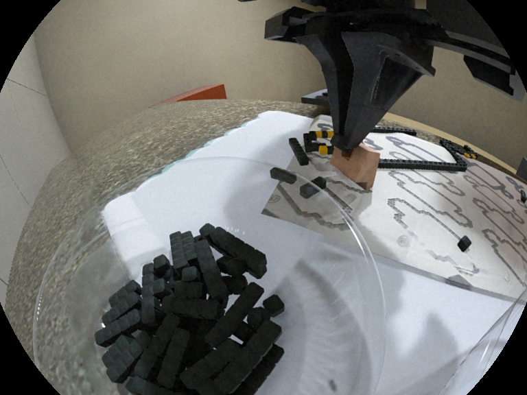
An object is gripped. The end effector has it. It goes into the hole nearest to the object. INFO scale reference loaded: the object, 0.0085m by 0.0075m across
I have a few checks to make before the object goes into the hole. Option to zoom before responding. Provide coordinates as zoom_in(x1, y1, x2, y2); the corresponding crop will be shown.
zoom_in(300, 100, 400, 200)
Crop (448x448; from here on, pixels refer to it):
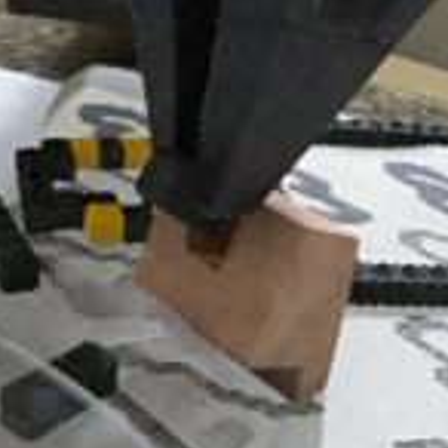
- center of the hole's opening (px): (210, 232)
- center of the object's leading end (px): (212, 209)
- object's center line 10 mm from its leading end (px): (177, 187)
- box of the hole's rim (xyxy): [186, 197, 241, 271]
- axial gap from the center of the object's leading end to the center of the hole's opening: 2.3 mm
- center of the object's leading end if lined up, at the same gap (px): (202, 231)
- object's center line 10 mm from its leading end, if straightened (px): (173, 203)
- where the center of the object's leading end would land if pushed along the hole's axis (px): (220, 211)

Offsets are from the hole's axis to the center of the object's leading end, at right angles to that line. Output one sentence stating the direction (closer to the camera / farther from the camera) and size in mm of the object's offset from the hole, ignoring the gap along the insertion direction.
The object is 1.6 mm closer to the camera.

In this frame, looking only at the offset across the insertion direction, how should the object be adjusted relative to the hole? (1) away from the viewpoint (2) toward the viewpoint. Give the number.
1

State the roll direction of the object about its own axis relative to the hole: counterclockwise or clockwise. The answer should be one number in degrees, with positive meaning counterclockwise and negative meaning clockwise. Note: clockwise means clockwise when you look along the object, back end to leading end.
-2.8

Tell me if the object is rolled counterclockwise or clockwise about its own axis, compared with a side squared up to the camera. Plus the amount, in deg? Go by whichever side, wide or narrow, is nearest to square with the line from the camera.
0.0 deg

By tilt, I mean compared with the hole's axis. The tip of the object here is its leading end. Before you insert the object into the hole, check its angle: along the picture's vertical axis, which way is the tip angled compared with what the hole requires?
Down

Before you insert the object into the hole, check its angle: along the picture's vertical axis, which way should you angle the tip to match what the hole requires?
Up

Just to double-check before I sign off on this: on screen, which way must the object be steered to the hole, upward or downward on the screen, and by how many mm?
Downward, 3.8 mm

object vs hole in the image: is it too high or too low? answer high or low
high
